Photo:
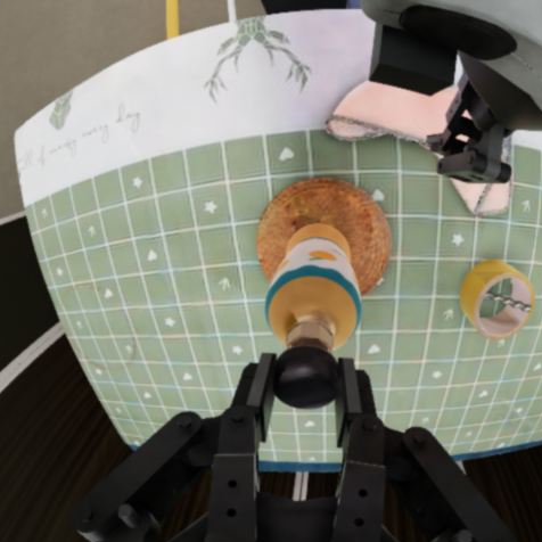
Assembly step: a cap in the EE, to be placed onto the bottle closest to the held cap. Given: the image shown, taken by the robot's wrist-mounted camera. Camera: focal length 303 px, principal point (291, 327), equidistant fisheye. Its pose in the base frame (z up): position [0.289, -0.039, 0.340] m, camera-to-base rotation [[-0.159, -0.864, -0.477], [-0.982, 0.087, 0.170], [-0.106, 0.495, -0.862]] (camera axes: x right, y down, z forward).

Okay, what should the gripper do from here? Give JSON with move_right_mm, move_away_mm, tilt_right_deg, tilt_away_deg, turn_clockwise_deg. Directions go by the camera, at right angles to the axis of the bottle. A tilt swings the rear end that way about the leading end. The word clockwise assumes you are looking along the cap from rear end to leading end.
{"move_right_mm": 0.2, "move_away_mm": -0.3, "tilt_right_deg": -1, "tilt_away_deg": -13, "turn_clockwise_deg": 0}
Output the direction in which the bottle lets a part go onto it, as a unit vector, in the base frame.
[0.00, 0.00, -1.00]
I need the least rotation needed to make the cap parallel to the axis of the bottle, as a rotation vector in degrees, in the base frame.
[2, 13, 0]
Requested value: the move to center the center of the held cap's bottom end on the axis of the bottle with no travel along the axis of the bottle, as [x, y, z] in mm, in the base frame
[0.2, -0.3, 0.0]
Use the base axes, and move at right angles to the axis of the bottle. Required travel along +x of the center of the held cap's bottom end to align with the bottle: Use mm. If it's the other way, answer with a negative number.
0.2
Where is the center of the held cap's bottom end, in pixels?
(307, 364)
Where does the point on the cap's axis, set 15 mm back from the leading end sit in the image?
(305, 389)
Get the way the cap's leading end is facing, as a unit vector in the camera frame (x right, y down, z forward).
[0.10, -0.68, 0.73]
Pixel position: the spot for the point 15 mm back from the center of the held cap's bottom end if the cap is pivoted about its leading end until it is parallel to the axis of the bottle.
(305, 384)
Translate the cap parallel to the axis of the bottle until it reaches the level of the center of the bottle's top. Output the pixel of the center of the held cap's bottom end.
(308, 354)
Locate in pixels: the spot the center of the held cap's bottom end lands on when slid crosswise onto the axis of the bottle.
(307, 363)
